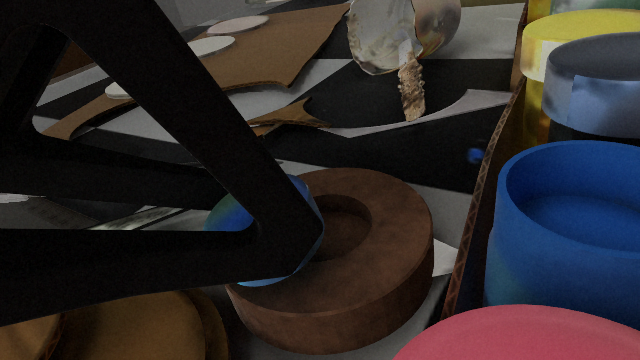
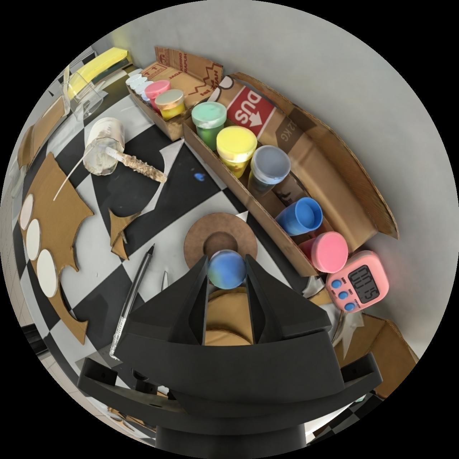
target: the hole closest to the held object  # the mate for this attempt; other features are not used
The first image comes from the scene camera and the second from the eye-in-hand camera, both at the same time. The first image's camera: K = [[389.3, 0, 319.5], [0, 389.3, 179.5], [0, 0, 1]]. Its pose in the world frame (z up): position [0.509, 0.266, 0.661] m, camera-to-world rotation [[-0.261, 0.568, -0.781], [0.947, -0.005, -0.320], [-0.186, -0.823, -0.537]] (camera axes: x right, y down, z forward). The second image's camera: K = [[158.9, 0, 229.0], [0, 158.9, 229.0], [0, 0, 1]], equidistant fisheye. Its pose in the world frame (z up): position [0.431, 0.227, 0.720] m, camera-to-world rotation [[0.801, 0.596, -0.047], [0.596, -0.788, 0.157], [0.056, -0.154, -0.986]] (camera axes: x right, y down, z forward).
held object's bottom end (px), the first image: [273, 241]
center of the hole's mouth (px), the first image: [321, 224]
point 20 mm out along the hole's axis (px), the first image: [306, 166]
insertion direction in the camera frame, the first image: [0.19, 0.82, 0.54]
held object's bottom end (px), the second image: [226, 267]
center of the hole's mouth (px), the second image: [220, 248]
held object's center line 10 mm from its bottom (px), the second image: [227, 270]
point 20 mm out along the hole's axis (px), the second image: [220, 248]
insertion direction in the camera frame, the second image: [-0.06, 0.15, 0.99]
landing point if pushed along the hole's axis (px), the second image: [226, 266]
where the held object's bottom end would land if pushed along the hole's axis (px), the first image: [278, 254]

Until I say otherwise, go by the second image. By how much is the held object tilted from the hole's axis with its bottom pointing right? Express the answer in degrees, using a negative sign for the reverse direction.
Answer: 0.2

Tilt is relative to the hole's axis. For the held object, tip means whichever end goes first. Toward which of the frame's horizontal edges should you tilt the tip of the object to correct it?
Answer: Toward the bottom edge

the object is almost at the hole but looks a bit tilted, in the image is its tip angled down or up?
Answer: its tip is angled up.

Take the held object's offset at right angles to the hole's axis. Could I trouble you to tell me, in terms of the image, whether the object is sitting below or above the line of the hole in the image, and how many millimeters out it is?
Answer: Below, 14.6 mm

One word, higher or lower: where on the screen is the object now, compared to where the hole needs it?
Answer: lower
